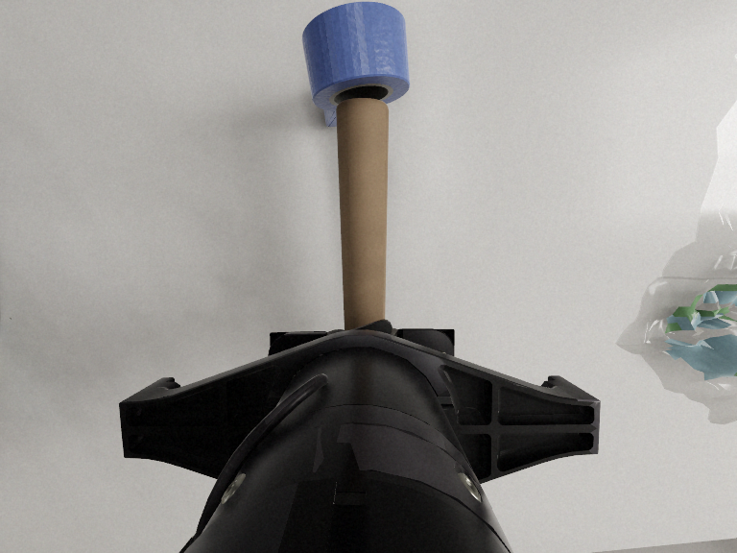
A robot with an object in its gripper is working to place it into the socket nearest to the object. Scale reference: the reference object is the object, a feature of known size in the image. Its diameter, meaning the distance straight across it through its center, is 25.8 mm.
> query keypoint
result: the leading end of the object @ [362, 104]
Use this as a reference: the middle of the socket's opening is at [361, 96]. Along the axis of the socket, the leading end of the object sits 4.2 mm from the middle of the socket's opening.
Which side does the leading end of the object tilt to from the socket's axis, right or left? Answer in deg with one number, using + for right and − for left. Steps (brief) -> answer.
Leading end at [362, 104]
50 mm back along its center line: [363, 209]
If it were straight, that would be at [375, 209]
The difference has a component of 11.7 px left
At about 1.83 px/mm, that's 11.7 / 1.83 = 6.4 mm
Its back end leans asin(6.4 / 50) = 7° that way, so its leading end points right
Answer: 7
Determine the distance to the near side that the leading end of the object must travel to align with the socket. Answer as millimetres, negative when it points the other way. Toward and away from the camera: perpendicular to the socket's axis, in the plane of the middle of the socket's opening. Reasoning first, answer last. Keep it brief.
Leading end at [362, 104], socket at [361, 96]
Gap along the axis ≈ 4.2 mm
Pushed straight in, it lands at [361, 94]
Its miss has a component of 2.2 px to the near side
Scale that way ≈ 0.68 px/mm
Offset = 2.2 / 0.68 = 3.2 mm
Answer: -3.2
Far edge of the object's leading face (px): [363, 111]
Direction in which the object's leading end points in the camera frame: [0.00, -0.95, -0.32]
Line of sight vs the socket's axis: 74°
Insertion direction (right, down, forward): [-0.13, -0.94, -0.31]
